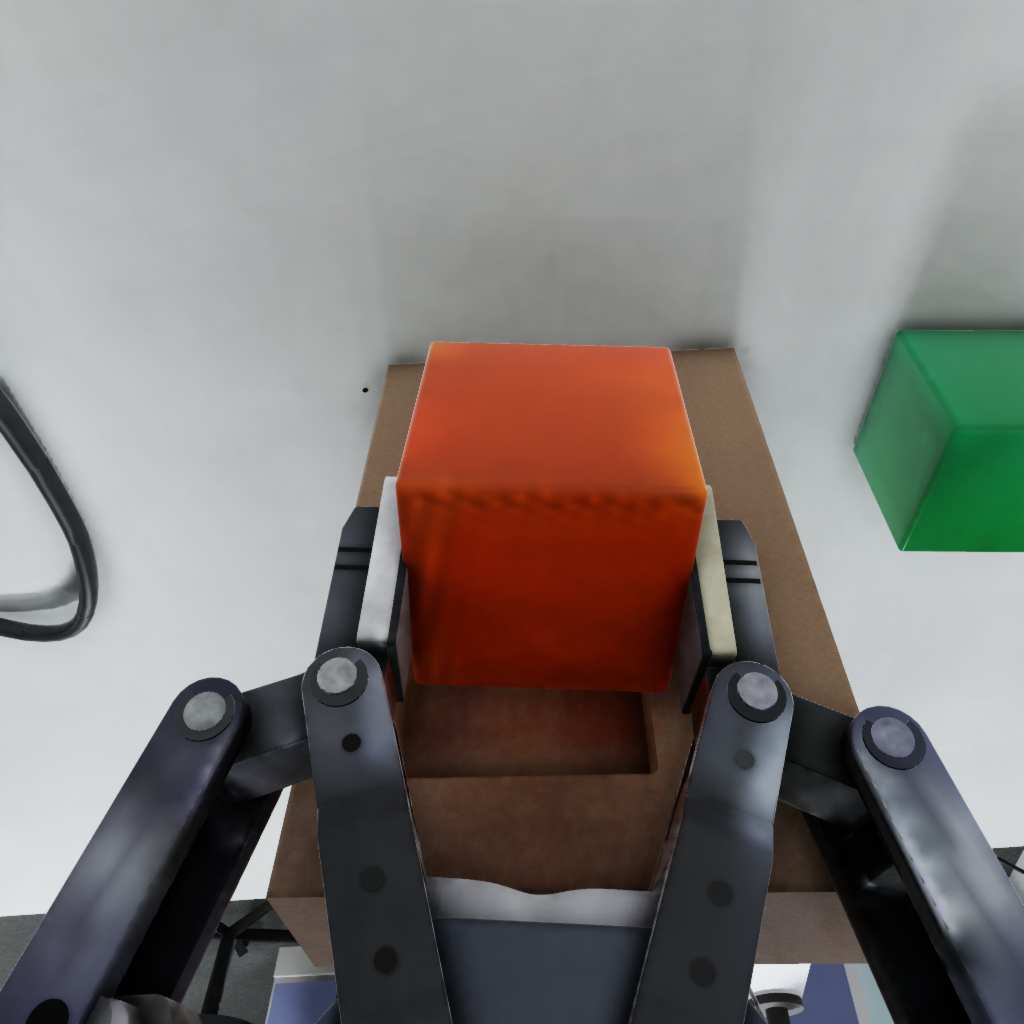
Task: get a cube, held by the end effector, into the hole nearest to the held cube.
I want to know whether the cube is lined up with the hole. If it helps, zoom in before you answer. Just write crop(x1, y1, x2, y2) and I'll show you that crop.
crop(300, 340, 830, 870)
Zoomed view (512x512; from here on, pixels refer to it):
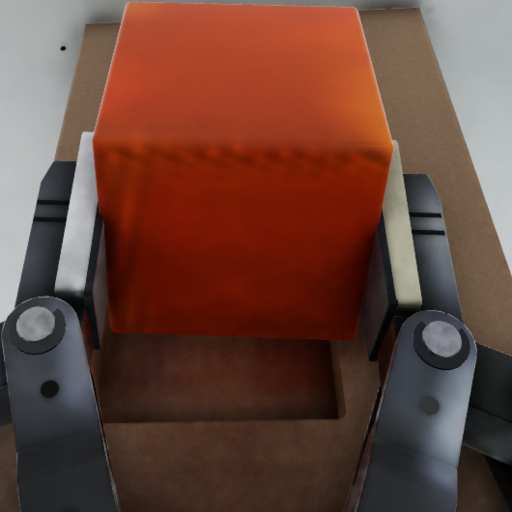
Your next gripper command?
Swing the cube's back end 4.7° left and 5.0° closer to the camera, pivoting on its leading end. Move the cube 5.6 mm left and 10.6 mm closer to the camera. Then guide it straight in.
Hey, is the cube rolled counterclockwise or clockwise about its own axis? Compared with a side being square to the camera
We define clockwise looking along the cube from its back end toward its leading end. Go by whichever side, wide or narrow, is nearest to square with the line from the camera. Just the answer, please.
Counterclockwise
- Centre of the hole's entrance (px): (213, 309)
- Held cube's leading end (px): (233, 251)
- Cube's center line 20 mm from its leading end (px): (236, 183)
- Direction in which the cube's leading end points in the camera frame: [-0.01, 0.78, 0.62]
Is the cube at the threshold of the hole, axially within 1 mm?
No
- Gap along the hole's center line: 6.8 mm
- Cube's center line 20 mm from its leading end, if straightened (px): (229, 189)
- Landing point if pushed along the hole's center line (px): (234, 270)
